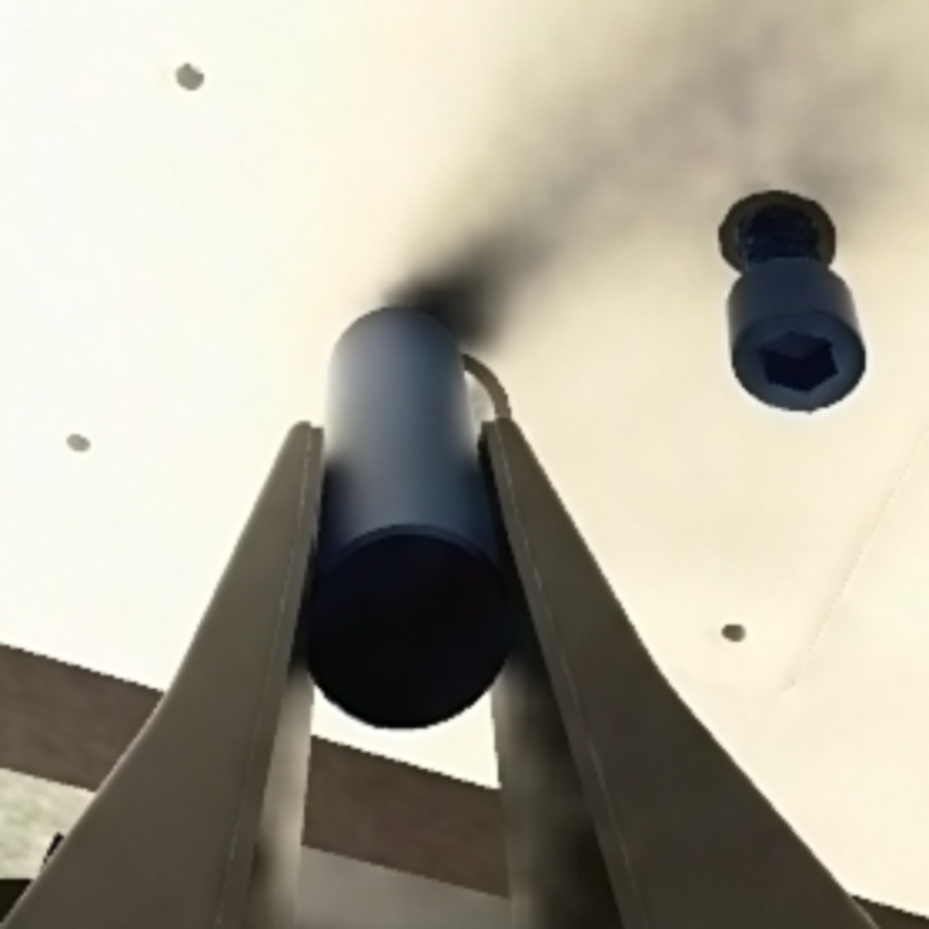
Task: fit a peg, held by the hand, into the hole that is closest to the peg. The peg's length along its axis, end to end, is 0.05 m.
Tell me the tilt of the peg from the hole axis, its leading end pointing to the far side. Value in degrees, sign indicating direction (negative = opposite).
23

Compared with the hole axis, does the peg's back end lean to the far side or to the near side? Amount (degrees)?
23° to the near side

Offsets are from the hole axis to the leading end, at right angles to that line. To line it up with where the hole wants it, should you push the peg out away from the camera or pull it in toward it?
Push out

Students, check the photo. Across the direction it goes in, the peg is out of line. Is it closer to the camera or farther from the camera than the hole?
Closer
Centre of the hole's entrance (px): [426, 410]
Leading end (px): [395, 371]
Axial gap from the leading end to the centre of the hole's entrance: 5.0 mm
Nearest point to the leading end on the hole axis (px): [419, 441]
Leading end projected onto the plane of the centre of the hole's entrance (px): [403, 342]
